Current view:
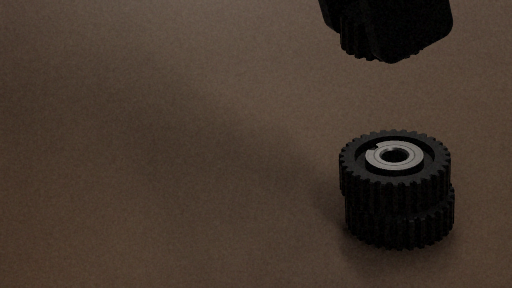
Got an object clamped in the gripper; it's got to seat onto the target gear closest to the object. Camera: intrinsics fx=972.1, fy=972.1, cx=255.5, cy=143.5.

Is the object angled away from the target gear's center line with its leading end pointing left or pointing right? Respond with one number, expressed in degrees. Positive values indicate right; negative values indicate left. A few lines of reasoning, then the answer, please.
Leading end at x=383, y=44
10 mm back along its center line: x=382, y=8
If it were straight, that would be at x=382, y=8
The difference has a component of 0.3 px right
At about 3.91 px/mm, that's 0.3 / 3.91 = 0.1 mm
Its top leans asin(0.1 / 10) = 1° that way, so its leading end points left
Answer: -1
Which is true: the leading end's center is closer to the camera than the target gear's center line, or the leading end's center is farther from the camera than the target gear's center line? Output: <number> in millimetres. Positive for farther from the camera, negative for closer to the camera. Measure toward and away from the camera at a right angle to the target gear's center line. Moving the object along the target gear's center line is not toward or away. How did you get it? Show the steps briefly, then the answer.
Leading end at x=383, y=44, target gear at x=394, y=155
Gap along the axis ≈ 40.3 mm
Pushed straight on, it lands at x=384, y=174
Its miss has a component of 19.2 px closer to the camera
Scale that way ≈ 1.8 px/mm
Offset = 19.2 / 1.8 = 10.7 mm
Answer: -10.7
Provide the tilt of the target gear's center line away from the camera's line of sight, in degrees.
59 deg
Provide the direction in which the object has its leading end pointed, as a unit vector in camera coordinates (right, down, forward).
[0.07, 0.87, 0.50]
